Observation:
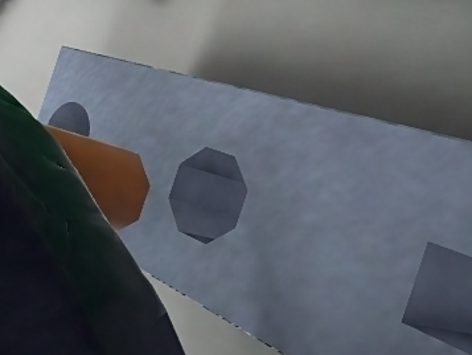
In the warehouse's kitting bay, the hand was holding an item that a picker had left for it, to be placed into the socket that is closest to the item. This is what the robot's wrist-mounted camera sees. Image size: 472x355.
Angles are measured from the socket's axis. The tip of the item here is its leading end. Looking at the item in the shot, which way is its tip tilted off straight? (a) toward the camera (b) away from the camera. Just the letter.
b
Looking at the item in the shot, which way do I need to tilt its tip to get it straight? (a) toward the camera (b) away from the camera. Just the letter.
a
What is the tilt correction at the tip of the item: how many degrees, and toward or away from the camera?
7.7° toward the camera
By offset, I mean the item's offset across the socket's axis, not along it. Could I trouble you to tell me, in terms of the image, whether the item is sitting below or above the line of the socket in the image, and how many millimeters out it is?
Below, 3.4 mm
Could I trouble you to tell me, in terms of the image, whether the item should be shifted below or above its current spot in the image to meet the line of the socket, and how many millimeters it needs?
Above, 3.4 mm
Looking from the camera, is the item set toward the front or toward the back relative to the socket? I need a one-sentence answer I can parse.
It is set toward the back.
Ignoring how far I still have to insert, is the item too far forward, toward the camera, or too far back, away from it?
It's too far back.
